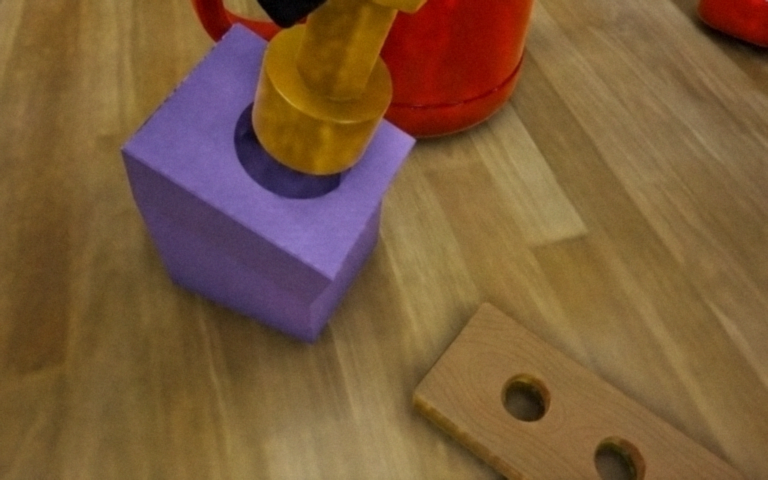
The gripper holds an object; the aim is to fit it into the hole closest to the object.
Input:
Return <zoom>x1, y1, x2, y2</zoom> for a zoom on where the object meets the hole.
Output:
<zoom>100, 0, 390, 290</zoom>
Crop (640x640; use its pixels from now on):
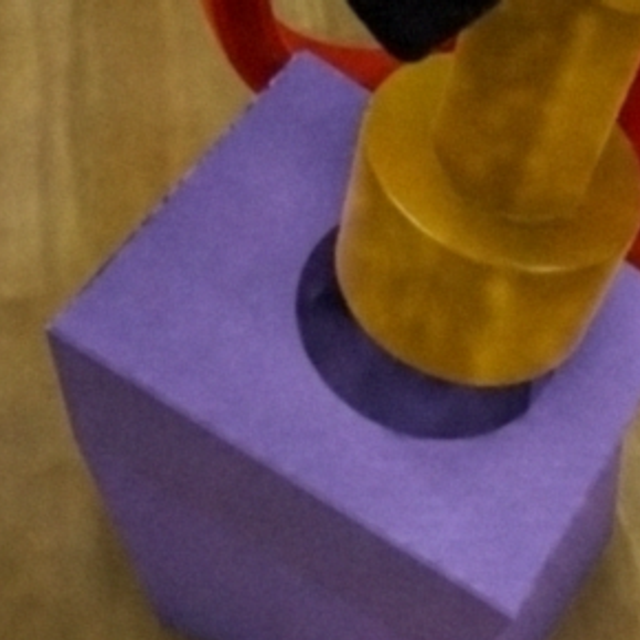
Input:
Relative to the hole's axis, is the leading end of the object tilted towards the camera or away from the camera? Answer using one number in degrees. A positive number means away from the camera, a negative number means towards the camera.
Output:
-9
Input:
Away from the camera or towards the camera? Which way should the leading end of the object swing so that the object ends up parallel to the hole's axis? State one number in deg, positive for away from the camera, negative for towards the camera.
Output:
+9
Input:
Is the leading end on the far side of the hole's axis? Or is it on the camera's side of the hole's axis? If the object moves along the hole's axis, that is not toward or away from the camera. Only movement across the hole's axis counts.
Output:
Far side
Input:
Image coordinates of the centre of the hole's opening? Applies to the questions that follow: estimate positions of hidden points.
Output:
(432, 317)
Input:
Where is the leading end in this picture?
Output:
(465, 280)
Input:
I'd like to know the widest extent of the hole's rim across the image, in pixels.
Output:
271
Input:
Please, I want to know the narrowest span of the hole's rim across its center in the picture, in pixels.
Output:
228
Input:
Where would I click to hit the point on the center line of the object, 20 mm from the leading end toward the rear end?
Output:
(510, 153)
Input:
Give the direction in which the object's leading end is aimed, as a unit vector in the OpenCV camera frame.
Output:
[-0.33, 0.45, 0.83]
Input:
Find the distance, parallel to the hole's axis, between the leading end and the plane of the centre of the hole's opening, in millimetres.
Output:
6 mm
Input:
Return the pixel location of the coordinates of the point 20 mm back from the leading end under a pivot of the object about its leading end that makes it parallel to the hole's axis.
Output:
(505, 178)
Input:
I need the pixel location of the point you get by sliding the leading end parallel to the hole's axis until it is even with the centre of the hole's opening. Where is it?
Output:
(455, 307)
